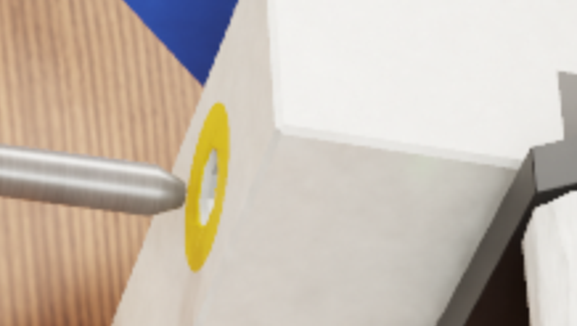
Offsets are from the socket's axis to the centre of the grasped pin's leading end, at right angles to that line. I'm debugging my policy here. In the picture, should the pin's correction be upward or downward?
Upward
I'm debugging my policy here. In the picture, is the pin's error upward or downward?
Downward
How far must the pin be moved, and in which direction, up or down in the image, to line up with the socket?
1.7 mm up
